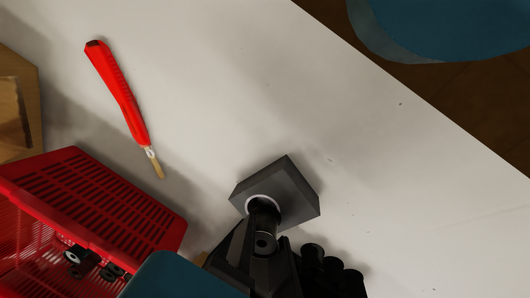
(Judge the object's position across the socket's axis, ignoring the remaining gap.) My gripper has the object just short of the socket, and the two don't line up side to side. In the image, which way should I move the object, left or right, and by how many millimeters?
Left, 6.1 mm
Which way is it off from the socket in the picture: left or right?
Right
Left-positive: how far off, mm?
-6.1 mm
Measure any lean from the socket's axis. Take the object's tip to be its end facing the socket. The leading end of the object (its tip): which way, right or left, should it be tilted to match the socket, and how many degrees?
Right, 4°
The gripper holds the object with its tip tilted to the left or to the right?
The tip is tilted to the left.
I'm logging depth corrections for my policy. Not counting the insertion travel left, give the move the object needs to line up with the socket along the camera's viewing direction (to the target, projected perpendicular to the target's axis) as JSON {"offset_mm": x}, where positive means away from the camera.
{"offset_mm": -3.6}
